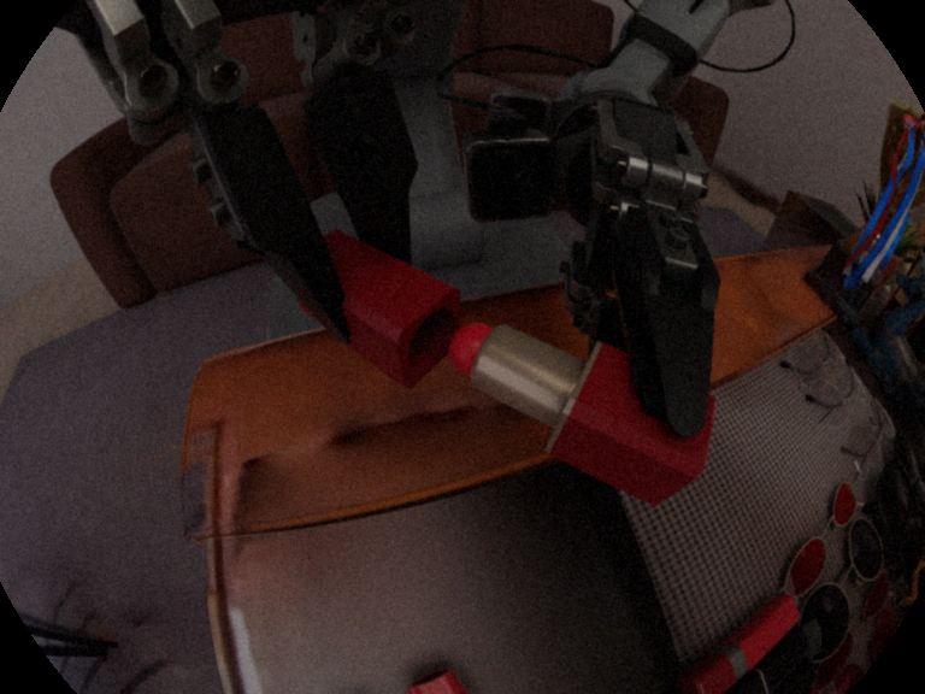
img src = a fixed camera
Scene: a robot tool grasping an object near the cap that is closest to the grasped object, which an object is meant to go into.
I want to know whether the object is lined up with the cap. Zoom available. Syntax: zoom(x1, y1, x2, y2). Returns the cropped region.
zoom(340, 180, 680, 520)
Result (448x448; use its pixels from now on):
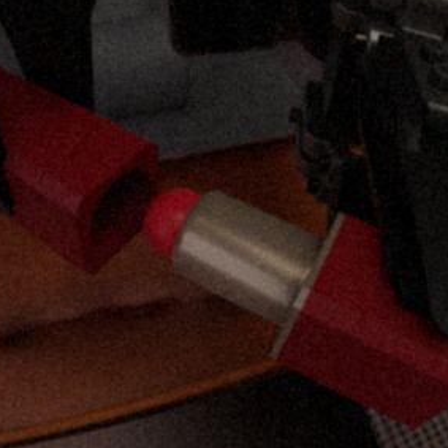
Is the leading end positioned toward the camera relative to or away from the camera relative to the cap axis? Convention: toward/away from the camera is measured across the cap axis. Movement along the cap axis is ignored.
away
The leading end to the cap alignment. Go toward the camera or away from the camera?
toward
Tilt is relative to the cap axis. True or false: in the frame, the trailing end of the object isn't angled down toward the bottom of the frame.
True
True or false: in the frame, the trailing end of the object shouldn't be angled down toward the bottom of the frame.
False
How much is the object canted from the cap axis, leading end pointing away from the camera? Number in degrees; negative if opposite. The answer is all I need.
-2
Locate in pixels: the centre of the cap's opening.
(121, 210)
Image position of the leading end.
(151, 209)
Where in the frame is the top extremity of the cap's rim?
(146, 169)
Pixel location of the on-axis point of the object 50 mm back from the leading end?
(416, 339)
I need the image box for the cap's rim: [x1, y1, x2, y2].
[89, 167, 151, 251]
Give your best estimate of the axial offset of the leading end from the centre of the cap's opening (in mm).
3.7 mm
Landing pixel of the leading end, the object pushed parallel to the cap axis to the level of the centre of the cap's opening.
(134, 200)
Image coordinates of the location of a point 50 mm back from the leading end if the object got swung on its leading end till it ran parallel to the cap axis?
(406, 363)
